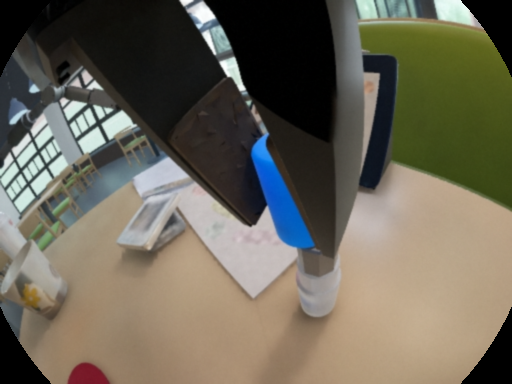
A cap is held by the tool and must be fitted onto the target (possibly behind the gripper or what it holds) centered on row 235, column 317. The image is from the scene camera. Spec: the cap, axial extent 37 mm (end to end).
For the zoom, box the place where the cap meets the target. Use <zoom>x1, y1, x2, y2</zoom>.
<zoom>230, 160, 350, 280</zoom>
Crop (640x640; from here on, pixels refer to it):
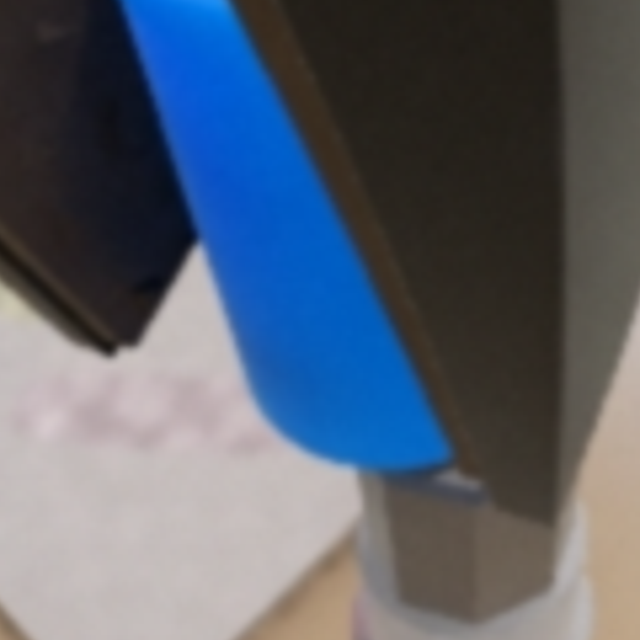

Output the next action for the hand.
Swing the cap's top 4° further from the camera, pivoting on its leading end. Shift the cap 5.1 mm to the right and 3.2 mm nearer to the camera. Then push it straight on.
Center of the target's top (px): (467, 404)
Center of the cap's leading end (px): (396, 337)
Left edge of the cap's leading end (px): (243, 352)
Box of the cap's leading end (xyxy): [243, 225, 551, 472]
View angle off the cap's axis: 38°
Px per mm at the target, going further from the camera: 10.0
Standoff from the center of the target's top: 5.0 mm
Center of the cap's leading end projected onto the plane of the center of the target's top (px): (401, 379)
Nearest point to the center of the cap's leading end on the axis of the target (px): (465, 362)
